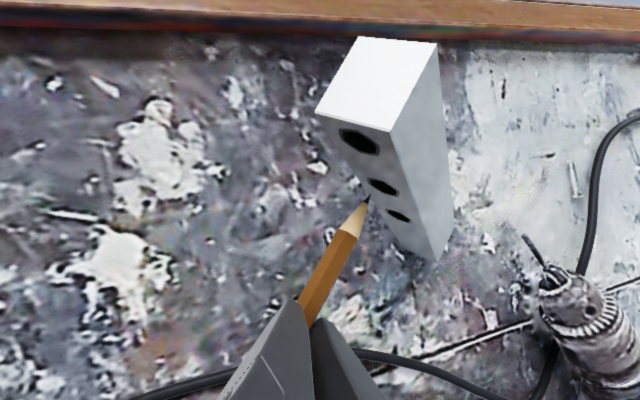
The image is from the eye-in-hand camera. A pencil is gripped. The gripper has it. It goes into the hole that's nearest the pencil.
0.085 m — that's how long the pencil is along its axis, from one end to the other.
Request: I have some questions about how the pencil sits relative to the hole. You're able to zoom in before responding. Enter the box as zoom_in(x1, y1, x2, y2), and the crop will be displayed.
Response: zoom_in(250, 90, 450, 290)
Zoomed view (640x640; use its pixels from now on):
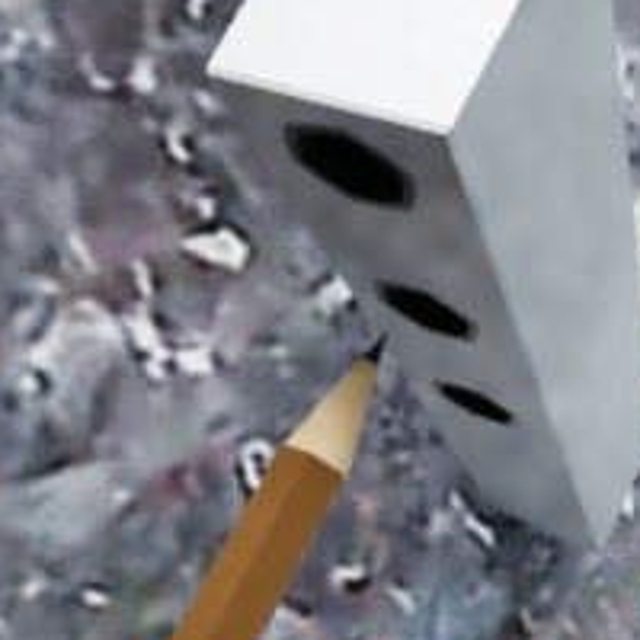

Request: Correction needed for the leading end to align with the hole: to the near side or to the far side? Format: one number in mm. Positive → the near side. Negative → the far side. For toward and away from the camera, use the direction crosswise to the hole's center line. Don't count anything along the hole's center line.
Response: -9

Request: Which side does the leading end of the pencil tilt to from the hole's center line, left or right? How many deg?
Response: right, 1°

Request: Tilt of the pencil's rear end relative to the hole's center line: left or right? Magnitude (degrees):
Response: left, 1°

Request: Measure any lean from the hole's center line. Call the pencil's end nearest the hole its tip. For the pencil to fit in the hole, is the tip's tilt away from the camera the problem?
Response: Yes

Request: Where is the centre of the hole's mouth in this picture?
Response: x=425, y=311

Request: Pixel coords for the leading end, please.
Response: x=387, y=329

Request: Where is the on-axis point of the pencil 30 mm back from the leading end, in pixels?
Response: x=233, y=609

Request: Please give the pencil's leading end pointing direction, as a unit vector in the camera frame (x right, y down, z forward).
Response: [0.50, -0.83, 0.25]

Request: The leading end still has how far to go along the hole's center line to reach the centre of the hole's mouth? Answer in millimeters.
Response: 6 mm

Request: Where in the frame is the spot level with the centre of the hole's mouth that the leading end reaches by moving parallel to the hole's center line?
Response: x=416, y=275

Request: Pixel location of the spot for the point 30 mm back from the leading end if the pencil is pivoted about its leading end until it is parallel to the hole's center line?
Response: x=239, y=612
